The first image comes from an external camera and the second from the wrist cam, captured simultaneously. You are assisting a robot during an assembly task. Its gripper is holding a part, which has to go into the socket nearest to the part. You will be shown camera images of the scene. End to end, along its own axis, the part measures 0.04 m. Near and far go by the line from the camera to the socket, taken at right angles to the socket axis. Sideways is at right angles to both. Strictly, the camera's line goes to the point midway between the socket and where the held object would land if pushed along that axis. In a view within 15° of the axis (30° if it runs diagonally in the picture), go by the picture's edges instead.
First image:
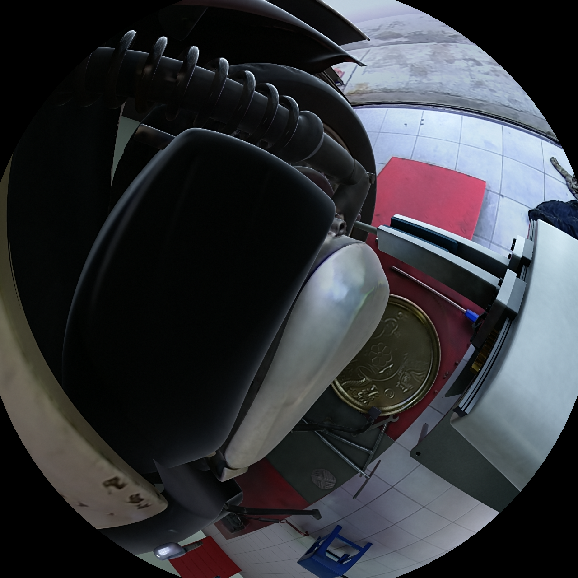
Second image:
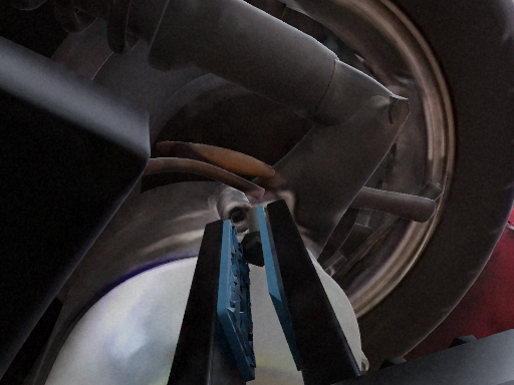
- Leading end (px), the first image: [355, 224]
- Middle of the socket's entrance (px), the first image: [341, 228]
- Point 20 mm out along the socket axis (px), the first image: [360, 235]
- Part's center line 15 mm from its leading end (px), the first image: [368, 228]
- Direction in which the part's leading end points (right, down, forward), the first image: [-0.49, -0.46, 0.74]
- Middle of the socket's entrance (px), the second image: [238, 218]
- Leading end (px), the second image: [255, 213]
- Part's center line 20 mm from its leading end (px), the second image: [257, 231]
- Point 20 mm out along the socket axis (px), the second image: [246, 238]
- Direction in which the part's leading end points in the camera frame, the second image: [-0.03, -0.28, 0.96]
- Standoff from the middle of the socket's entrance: 10.9 mm
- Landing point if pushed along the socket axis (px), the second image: [250, 203]
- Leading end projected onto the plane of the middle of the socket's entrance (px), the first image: [346, 220]
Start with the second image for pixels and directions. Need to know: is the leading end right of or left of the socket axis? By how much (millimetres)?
7.5 mm right
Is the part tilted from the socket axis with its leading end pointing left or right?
Right
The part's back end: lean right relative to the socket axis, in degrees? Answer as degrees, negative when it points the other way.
-8
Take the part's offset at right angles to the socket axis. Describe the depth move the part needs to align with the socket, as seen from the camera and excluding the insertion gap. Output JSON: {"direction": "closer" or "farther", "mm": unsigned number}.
{"direction": "farther", "mm": 4.0}
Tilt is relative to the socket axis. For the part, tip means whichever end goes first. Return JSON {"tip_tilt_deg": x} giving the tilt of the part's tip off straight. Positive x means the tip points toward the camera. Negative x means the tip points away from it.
{"tip_tilt_deg": -8}
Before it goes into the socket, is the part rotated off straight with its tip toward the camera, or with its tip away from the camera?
It's rotated with its tip away from the camera.
